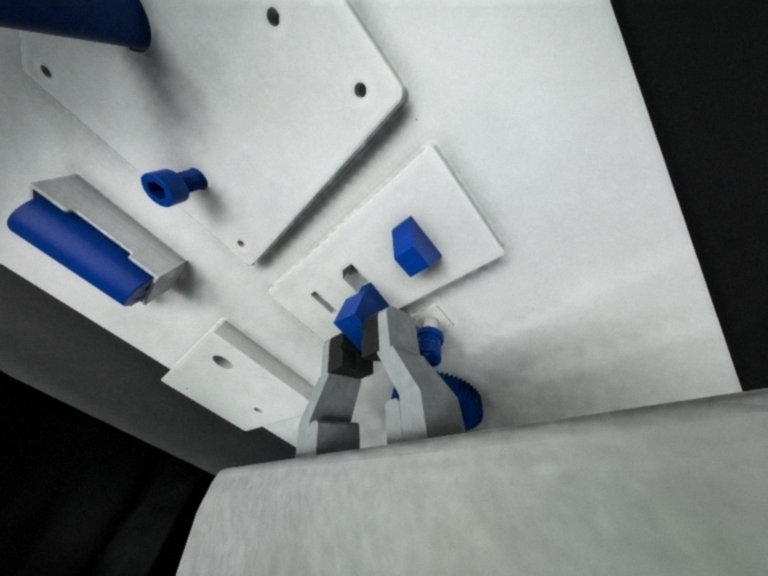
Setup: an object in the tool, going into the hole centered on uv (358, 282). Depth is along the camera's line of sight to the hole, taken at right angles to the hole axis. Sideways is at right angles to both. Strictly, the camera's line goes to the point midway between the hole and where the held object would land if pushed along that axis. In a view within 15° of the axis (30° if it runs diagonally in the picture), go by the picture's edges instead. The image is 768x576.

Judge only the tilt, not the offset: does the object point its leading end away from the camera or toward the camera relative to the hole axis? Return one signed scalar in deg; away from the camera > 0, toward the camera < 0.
0.5

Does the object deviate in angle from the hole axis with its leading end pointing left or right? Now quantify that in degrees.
left, 1.0 degrees

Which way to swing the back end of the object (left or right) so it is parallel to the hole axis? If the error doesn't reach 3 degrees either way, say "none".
none

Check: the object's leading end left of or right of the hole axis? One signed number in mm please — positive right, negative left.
10.3

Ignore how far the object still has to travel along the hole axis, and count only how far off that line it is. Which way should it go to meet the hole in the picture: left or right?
Left

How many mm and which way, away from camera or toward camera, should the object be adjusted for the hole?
3.8 mm toward the camera.

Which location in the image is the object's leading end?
(374, 297)

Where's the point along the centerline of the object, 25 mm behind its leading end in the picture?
(360, 333)

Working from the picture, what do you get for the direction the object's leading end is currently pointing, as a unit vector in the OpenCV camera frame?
[0.21, -0.59, 0.78]

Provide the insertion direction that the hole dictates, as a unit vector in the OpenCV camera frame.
[0.23, -0.59, 0.78]

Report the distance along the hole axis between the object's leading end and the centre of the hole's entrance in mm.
0.4 mm

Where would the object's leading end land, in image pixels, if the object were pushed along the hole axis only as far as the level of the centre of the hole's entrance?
(374, 296)

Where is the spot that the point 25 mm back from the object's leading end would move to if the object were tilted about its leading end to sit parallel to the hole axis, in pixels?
(358, 333)
